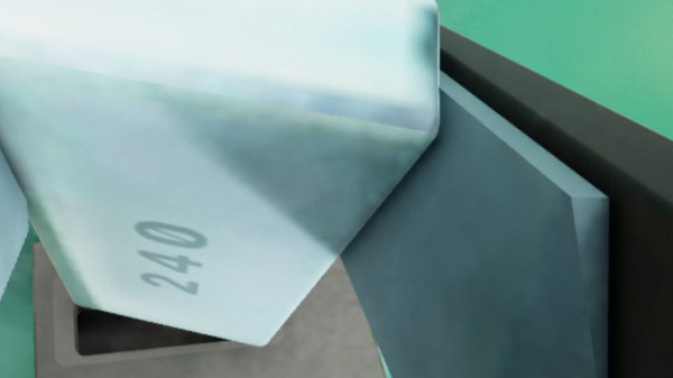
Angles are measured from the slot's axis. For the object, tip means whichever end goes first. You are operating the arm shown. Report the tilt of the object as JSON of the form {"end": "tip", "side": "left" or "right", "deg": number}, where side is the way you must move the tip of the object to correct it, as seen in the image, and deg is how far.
{"end": "tip", "side": "left", "deg": 5}
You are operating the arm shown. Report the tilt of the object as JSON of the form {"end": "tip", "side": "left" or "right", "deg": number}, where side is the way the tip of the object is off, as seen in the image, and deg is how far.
{"end": "tip", "side": "right", "deg": 5}
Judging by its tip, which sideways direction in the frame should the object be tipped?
Left
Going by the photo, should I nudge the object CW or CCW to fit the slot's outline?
Nudge it 19° CCW.
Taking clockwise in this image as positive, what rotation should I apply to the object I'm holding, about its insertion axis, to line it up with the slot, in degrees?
-19°
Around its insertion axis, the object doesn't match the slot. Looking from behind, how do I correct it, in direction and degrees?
Counter-clockwise by 19°
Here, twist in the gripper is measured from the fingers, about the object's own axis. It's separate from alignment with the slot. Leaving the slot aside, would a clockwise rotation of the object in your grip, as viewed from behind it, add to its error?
Yes
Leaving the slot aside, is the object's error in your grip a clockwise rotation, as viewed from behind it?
Yes
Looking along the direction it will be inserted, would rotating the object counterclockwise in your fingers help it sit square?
Yes
